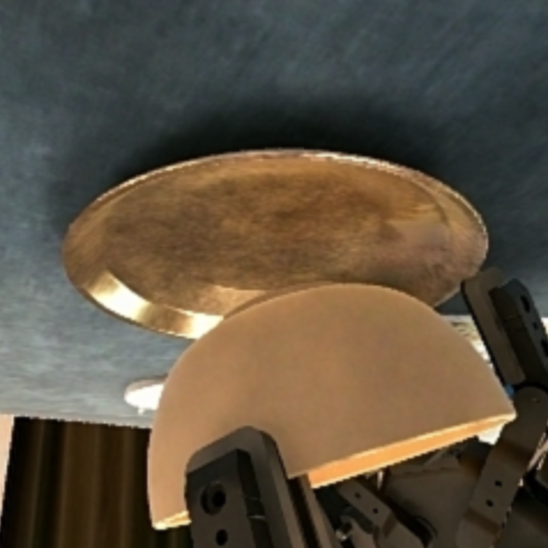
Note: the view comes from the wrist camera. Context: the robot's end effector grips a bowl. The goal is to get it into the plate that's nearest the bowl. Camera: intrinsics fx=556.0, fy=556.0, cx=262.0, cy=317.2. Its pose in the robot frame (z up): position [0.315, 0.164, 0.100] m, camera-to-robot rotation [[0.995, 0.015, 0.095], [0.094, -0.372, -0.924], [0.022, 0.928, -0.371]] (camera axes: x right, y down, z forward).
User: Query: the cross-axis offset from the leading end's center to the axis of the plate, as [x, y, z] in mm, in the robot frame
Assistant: [-3.5, 8.5, 0.0]
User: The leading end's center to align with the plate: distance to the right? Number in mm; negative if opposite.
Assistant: -2.3
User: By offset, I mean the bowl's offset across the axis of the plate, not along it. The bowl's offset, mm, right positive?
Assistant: 2.3 mm
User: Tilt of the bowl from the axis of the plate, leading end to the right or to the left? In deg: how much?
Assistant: 14.8° left
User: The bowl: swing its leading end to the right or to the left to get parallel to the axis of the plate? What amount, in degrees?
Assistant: 14.8° right
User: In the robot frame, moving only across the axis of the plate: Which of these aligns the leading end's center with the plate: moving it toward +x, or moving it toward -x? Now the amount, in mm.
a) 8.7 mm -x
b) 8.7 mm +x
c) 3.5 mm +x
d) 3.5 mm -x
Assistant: d
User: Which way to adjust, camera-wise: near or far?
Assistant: Near.
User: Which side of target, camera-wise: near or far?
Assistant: Far.
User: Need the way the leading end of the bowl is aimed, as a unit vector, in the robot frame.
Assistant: [-0.26, 0.00, -0.97]
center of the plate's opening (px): [275, 279]
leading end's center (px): [283, 314]
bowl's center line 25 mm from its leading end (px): [304, 380]
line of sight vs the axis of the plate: 64.4°
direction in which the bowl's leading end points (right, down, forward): [-0.28, -0.90, 0.33]
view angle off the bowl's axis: 70.8°
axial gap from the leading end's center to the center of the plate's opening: 9.3 mm
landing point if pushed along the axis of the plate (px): [282, 290]
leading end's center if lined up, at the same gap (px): [276, 304]
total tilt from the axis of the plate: 14.9°
